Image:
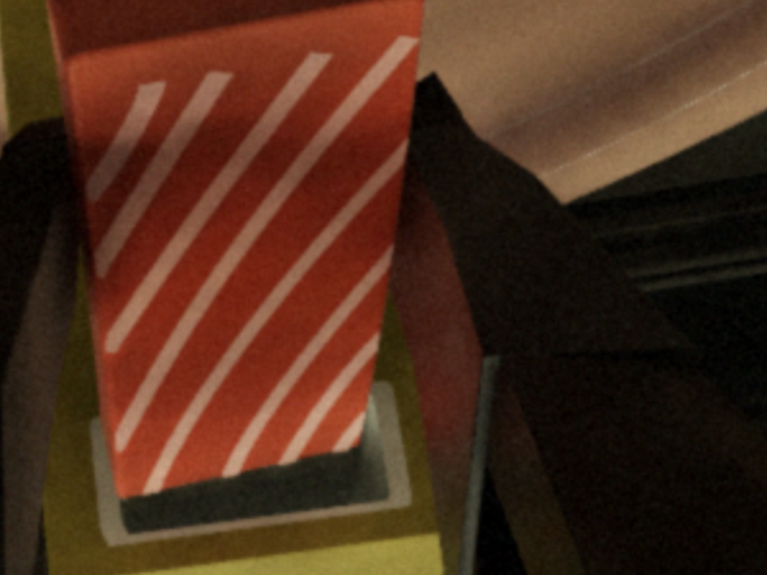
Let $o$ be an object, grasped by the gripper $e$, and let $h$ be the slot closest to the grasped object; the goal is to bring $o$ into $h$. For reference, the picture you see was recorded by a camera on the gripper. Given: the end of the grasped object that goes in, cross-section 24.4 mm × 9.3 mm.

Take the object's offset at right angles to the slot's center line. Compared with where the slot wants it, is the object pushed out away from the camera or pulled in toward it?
Pushed out
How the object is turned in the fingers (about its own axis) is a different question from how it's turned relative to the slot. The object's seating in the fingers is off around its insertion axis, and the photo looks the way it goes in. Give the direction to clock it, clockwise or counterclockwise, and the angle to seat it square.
clockwise, 12°
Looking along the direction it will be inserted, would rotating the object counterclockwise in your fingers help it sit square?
No
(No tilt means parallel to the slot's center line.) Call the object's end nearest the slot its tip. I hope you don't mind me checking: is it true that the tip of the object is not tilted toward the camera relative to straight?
No
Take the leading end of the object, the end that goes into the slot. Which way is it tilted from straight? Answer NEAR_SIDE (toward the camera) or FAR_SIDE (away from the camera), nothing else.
NEAR_SIDE
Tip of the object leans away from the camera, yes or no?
No
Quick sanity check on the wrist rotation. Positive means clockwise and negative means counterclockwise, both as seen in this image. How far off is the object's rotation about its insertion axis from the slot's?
-6°
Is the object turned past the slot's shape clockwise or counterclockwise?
counterclockwise
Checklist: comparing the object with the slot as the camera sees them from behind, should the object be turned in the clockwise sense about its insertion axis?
Yes
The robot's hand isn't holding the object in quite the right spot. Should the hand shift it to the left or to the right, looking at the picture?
It should shift it to the right.
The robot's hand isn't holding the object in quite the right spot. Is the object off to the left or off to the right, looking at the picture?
It's off to the left.
